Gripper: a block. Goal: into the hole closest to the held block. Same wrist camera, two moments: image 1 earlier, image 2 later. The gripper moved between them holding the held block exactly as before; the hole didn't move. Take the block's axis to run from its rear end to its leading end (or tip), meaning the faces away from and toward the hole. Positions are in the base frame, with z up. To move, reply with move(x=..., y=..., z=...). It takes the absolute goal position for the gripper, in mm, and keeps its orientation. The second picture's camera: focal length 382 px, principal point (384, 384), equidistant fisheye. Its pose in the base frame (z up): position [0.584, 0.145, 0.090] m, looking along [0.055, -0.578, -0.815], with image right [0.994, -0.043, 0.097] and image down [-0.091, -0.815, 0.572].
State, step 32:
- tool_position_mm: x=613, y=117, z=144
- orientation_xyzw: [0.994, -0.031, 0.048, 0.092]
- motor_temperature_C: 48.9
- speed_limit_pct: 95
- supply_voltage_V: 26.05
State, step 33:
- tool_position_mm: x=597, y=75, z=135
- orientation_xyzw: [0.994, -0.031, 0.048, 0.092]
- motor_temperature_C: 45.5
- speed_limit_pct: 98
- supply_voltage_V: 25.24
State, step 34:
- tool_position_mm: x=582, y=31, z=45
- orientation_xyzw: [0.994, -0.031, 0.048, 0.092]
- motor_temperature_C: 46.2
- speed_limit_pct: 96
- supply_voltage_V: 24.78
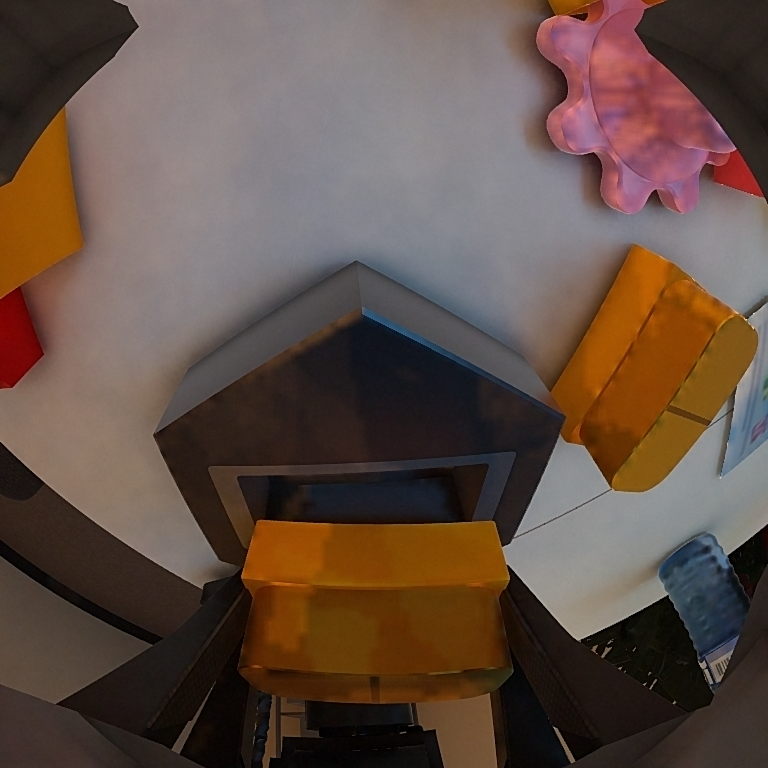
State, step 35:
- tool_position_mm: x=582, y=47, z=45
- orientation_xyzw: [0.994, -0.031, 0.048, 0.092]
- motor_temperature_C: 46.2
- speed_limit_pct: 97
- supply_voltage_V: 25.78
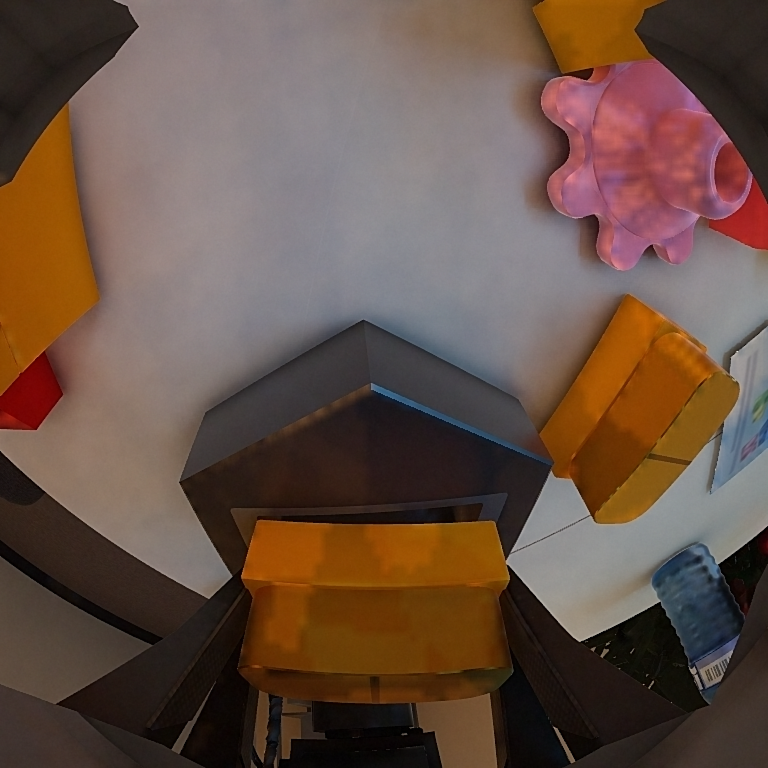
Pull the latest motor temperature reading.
46.2 C

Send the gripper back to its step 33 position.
move(x=597, y=75, z=135)

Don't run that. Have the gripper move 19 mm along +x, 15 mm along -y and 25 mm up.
move(x=601, y=32, z=70)
